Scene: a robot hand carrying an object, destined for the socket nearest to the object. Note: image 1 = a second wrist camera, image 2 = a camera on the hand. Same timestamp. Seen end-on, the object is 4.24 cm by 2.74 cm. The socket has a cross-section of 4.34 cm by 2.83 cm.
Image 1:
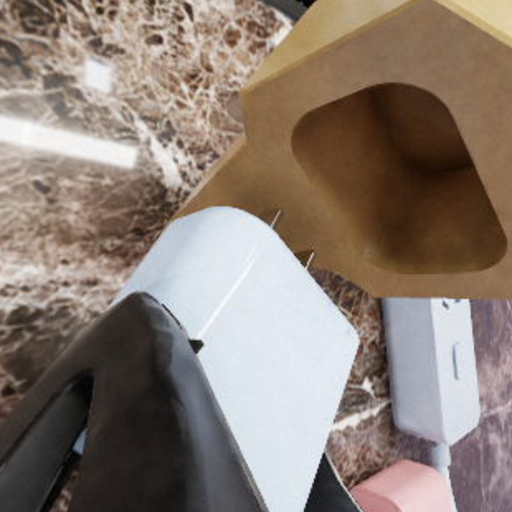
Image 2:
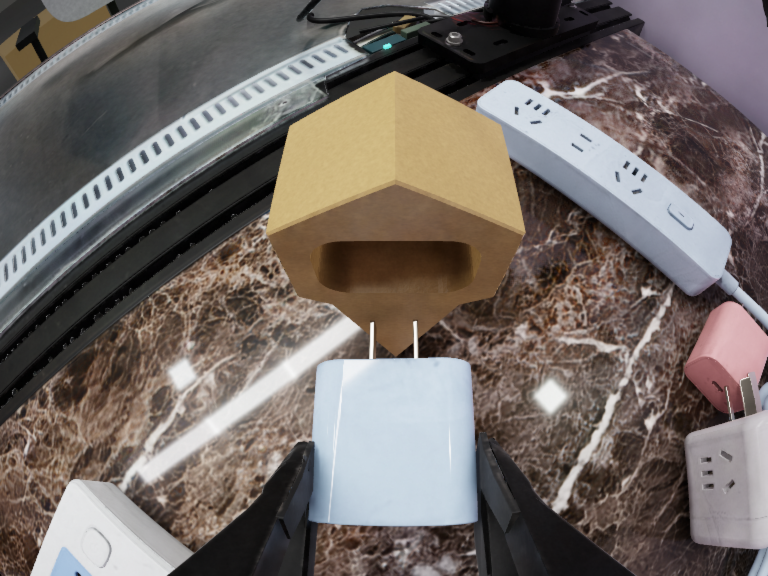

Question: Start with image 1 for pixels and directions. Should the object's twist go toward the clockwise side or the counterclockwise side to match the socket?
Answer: clockwise
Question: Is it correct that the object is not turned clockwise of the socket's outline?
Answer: Yes
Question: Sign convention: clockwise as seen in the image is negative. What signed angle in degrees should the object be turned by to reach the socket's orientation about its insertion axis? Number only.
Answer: -3
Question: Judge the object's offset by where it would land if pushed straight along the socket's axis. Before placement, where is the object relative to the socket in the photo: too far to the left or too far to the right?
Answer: It's too far to the left.
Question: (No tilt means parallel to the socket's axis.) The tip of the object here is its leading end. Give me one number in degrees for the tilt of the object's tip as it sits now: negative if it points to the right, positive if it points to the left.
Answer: +3°
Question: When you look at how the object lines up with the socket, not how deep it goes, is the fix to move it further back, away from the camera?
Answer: No
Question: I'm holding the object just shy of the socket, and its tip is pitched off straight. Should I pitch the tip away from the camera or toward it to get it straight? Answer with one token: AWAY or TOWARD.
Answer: TOWARD
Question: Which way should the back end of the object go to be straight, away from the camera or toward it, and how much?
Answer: Away from the camera, 3 degrees.
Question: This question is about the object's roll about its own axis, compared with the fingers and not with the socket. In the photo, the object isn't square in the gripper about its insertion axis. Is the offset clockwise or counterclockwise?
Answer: Counterclockwise
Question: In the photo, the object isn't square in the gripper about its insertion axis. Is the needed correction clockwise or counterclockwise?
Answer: Clockwise
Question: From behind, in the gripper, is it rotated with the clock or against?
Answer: against
